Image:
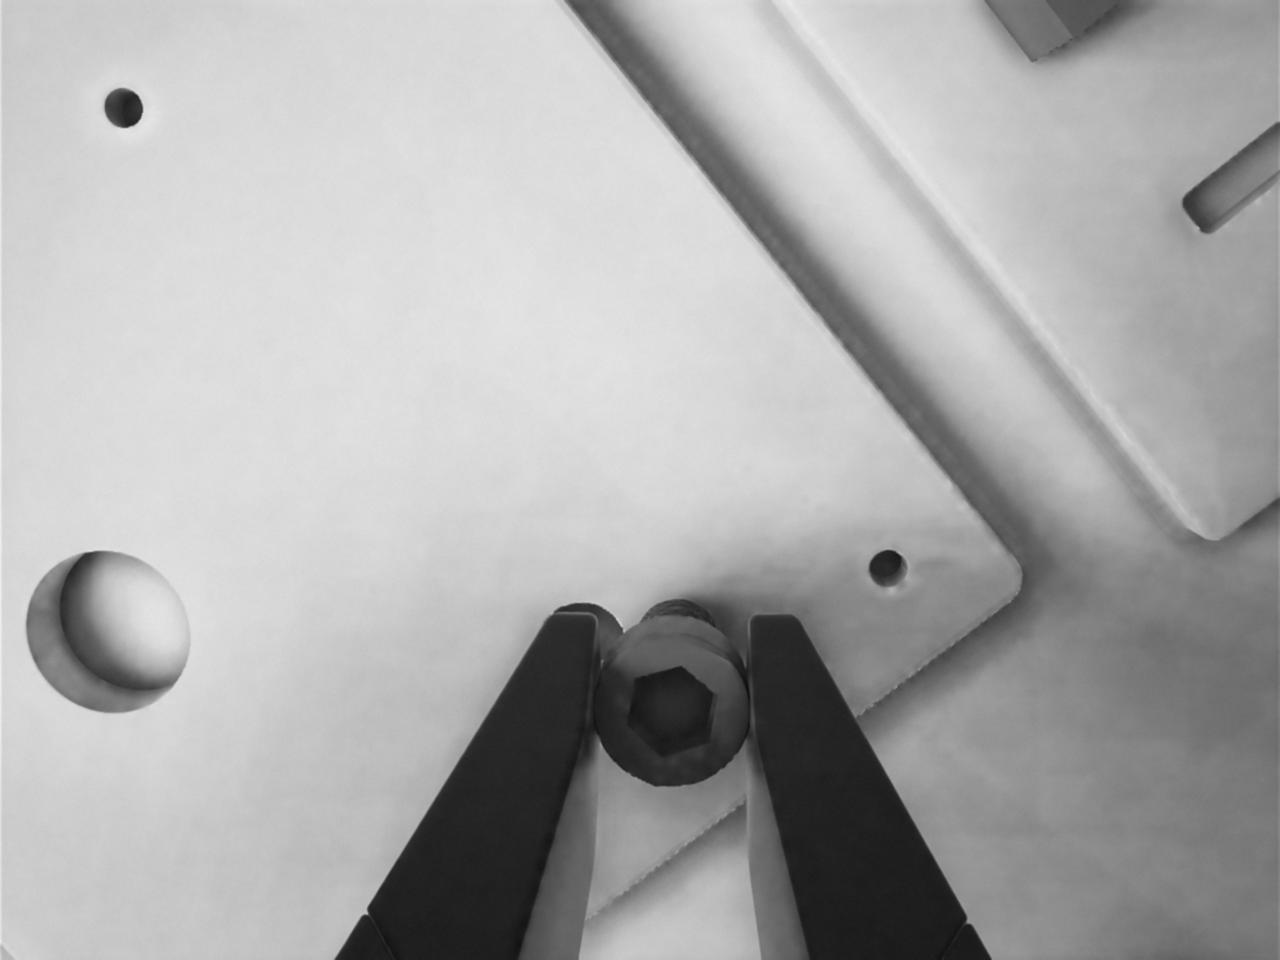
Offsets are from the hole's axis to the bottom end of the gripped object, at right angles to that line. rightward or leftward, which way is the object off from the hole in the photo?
rightward

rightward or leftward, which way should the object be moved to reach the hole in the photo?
leftward

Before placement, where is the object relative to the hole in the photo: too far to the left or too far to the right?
It's too far to the right.

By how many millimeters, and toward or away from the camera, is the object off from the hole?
3.1 mm toward the camera.

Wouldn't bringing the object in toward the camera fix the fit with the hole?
No

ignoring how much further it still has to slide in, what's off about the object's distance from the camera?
it's too close

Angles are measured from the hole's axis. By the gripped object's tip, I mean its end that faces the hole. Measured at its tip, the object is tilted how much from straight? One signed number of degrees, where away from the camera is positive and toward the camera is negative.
+3.6°
